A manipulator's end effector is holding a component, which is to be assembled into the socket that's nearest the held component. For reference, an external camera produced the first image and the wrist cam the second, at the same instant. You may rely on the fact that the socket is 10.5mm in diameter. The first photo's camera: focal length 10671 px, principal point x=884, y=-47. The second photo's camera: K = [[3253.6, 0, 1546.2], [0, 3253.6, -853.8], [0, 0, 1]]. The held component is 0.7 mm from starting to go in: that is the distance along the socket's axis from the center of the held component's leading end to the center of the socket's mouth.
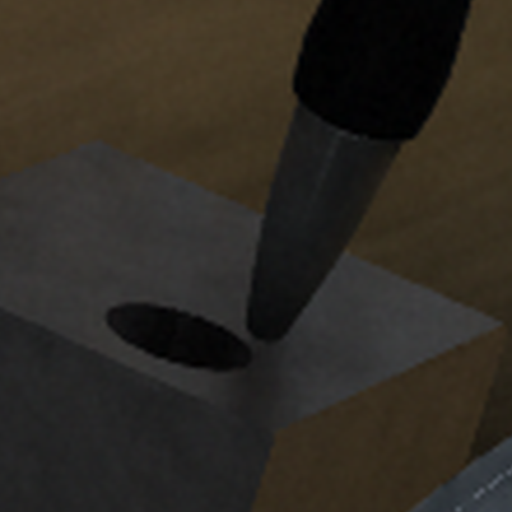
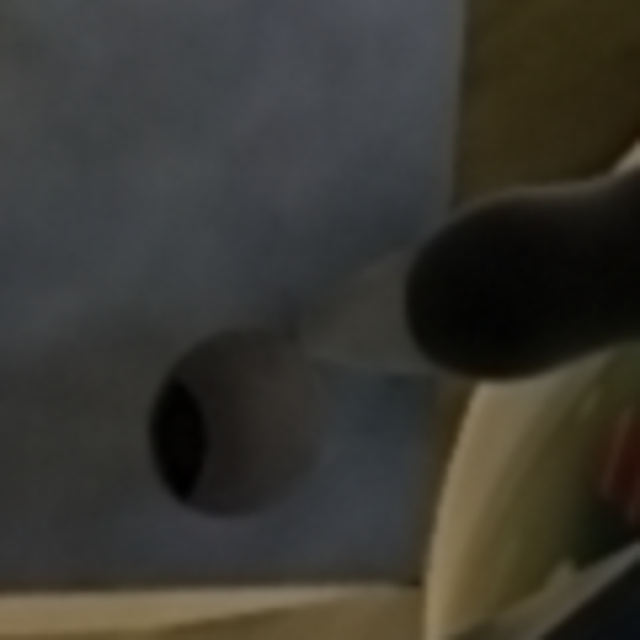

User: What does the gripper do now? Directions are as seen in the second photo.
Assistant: Swing the component's tail end 5 degrees toward the camera, pivoting on its leading end. Move the component 3.8 mm down in the image and 4.9 mm toward the camera. Then slide it straight in.
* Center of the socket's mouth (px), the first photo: x=179, y=336
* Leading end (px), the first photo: x=261, y=335
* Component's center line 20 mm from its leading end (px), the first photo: x=367, y=79
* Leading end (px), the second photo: x=317, y=332
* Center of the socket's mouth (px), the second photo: x=240, y=422
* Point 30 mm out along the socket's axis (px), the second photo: x=477, y=362
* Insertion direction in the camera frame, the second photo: [-0.67, 0.36, 0.65]
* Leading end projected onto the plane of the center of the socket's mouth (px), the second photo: x=312, y=333
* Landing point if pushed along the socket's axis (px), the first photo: x=259, y=344
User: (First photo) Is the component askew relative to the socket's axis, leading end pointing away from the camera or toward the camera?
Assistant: Away
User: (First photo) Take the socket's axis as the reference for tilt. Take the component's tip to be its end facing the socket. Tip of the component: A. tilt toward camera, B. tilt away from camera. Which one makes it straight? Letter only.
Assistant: A
